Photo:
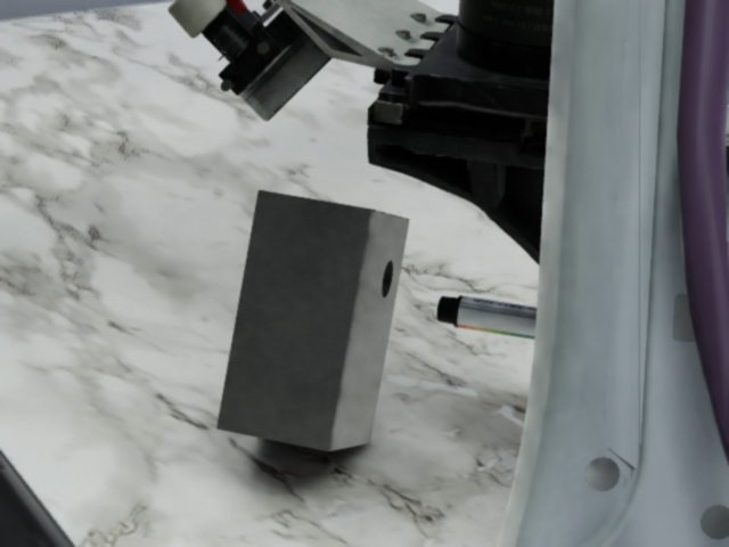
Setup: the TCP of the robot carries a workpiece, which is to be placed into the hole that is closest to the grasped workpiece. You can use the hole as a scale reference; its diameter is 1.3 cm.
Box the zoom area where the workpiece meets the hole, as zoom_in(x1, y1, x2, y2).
zoom_in(290, 220, 530, 460)
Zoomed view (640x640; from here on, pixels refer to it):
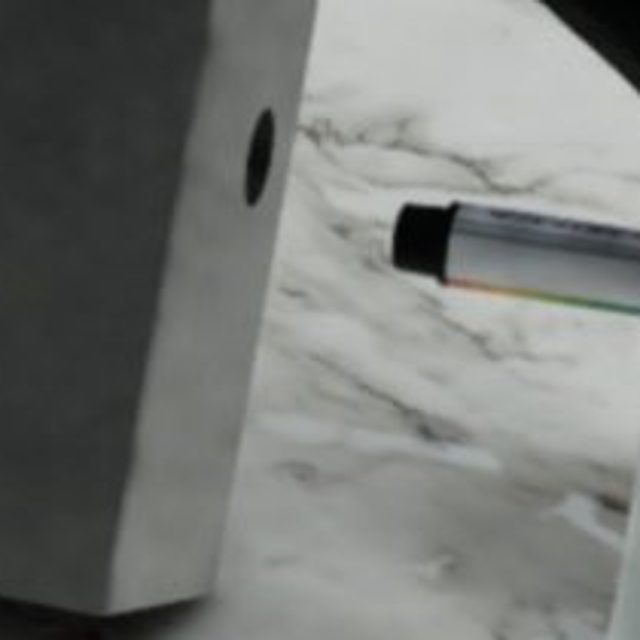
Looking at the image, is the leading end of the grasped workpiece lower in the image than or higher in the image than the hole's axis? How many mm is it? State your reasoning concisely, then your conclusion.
Leading end at [399, 236], hole at [259, 157]
Gap along the axis ≈ 19.2 mm
Pushed straight in, it lands at [255, 210]
Its miss has a component of 52.7 px toward the bottom of the picture
Scale that way ≈ 7.75 px/mm
Offset = 52.7 / 7.75 = 6.8 mm
Answer: Lower, 6.8 mm
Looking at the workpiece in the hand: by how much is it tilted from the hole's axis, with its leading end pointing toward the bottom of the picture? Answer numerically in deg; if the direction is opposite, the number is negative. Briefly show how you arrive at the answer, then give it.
Leading end at [399, 236]
20 mm back along its center line: [551, 259]
If it were straight, that would be at [551, 263]
The difference has a component of 3.8 px toward the top of the picture
At about 7.84 px/mm, that's 3.8 / 7.84 = 0.5 mm
Its rear end leans asin(0.5 / 20) = 1° that way, so its leading end points toward the bottom of the picture
Answer: +1
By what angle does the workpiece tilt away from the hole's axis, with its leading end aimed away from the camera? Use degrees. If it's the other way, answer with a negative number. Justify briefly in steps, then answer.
If it were straight, the workpiece would be seen about 78° from end-on
It's seen about 78° from end-on
Its rear end leans 78 - 78 = 0°
Answer: 0
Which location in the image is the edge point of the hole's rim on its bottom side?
[250, 207]
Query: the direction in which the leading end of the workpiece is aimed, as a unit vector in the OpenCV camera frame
[-0.96, -0.15, 0.25]
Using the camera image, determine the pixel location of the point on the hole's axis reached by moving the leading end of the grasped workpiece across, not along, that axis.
[403, 183]
